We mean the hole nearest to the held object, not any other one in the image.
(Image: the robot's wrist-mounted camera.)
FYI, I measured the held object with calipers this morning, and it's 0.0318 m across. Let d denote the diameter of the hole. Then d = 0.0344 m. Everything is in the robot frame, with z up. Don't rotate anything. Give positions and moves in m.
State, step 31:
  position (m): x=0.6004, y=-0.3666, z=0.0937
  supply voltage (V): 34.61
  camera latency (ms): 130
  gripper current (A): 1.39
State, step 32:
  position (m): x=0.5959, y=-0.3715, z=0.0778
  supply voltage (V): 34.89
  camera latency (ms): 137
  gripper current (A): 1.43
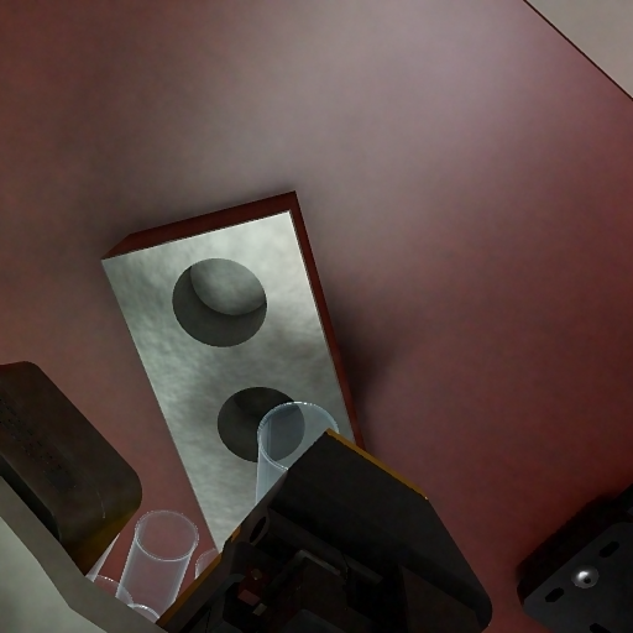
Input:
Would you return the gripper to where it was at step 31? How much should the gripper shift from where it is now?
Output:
x=0.0045, y=0.0049, z=0.0159
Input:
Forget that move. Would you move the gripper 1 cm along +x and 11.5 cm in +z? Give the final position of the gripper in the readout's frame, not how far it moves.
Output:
x=0.6059, y=-0.3715, z=0.1928
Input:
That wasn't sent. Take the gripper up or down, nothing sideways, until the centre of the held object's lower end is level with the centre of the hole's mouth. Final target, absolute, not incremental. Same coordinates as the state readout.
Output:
x=0.5959, y=-0.3715, z=0.0749
